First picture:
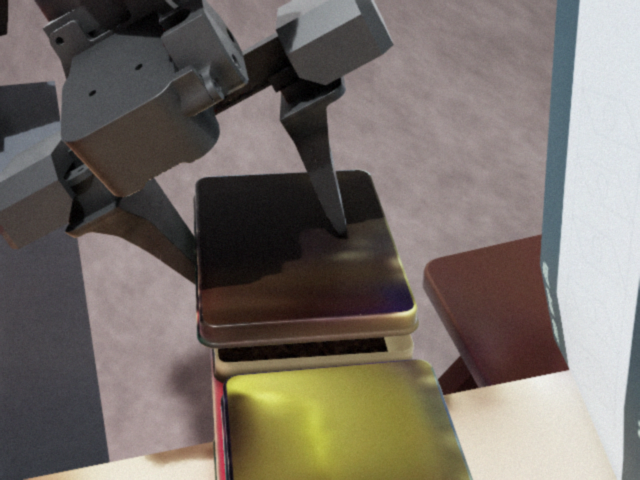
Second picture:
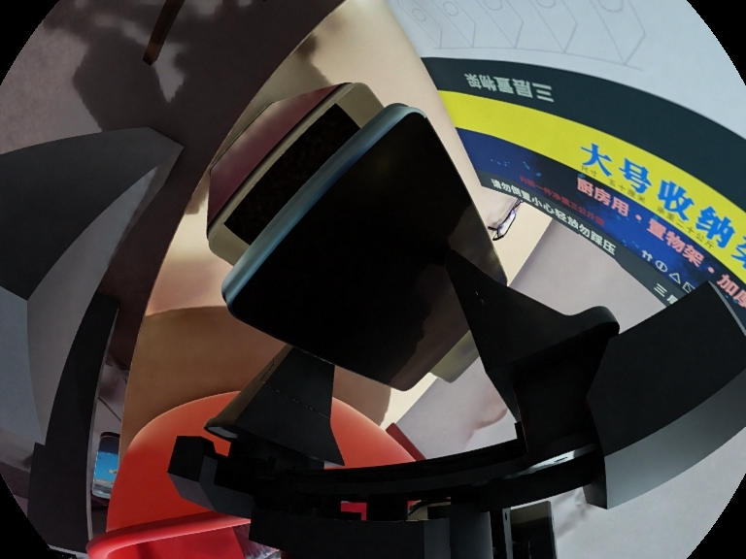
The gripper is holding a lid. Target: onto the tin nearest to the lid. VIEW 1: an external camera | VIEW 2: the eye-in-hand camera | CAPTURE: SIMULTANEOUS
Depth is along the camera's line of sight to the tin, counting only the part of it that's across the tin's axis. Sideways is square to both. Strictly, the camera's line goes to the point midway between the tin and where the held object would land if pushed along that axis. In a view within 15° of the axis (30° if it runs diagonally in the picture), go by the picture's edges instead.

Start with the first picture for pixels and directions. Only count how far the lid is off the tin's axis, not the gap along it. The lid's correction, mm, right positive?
2.9 mm
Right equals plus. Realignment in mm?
2.9 mm
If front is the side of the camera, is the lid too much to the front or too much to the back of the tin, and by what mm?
Too much to the front, 11.6 mm.
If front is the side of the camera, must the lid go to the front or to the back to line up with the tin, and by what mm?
To the back, 11.6 mm.
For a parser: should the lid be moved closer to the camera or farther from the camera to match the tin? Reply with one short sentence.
It should be moved farther from the camera.
